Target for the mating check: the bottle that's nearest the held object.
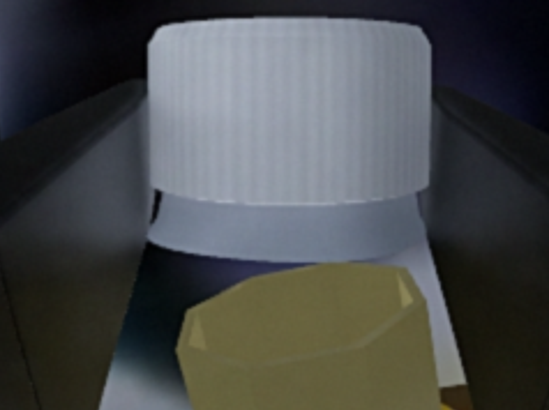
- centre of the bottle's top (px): (299, 306)
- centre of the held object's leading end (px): (289, 228)
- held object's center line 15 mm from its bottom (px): (289, 116)
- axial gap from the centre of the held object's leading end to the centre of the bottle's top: 6.7 mm
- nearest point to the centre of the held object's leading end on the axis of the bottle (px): (288, 255)
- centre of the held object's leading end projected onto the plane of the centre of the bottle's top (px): (299, 274)
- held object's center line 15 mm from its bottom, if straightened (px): (266, 119)

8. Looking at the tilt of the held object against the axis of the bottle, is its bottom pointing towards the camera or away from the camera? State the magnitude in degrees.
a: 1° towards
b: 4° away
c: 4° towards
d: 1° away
c

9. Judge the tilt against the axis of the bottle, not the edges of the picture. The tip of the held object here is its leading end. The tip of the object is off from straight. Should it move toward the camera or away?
away

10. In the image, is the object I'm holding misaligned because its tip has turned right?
No

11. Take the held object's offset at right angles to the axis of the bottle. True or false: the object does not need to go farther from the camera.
True

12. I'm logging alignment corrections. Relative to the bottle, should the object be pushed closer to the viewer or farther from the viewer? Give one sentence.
It should be pushed closer to the viewer.
